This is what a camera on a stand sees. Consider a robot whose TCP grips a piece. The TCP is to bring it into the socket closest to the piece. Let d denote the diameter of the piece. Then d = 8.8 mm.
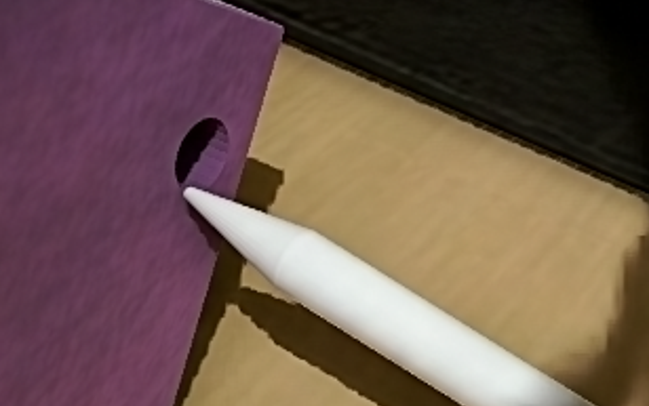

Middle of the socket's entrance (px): (202, 156)
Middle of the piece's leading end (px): (186, 191)
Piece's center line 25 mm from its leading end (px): (349, 292)
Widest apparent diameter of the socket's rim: 80 px
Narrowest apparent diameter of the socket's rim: 48 px
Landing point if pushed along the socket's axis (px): (170, 184)
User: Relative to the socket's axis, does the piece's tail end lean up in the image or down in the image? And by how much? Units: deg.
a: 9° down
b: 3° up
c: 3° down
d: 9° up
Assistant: a
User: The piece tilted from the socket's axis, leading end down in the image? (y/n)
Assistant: No
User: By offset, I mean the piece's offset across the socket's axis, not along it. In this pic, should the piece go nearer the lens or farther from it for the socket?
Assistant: Farther
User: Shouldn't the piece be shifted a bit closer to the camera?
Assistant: No
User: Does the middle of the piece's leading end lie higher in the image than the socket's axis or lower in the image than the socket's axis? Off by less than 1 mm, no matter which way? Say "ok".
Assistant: Lower
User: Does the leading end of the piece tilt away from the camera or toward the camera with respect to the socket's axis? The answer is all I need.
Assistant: Toward
